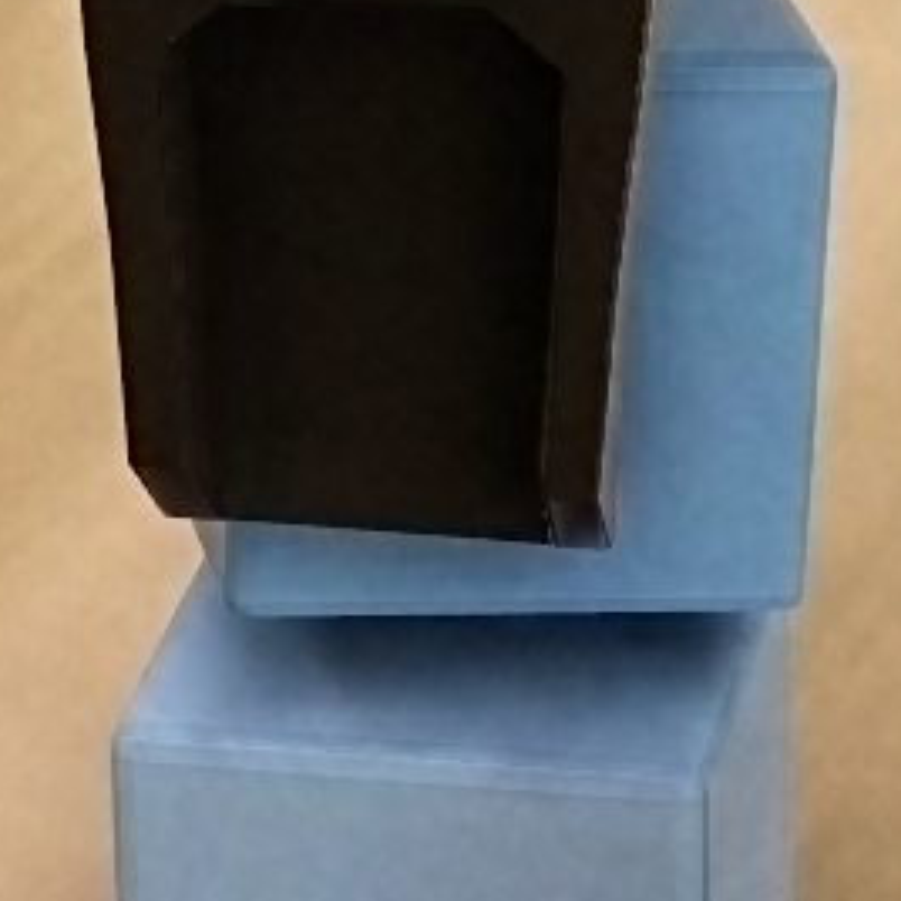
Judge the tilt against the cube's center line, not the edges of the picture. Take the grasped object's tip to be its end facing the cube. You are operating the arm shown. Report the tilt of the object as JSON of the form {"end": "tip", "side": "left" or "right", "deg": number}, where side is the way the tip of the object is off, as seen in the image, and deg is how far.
{"end": "tip", "side": "left", "deg": 3.6}

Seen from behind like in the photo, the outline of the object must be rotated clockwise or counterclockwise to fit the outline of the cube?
clockwise

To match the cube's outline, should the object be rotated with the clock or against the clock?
with

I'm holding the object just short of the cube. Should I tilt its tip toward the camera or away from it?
Away from the camera.

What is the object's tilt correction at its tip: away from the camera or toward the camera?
The tip needs 2.9° away from the camera.

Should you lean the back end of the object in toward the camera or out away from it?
toward

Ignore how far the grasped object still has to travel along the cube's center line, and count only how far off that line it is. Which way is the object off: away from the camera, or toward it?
away

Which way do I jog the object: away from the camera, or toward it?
toward
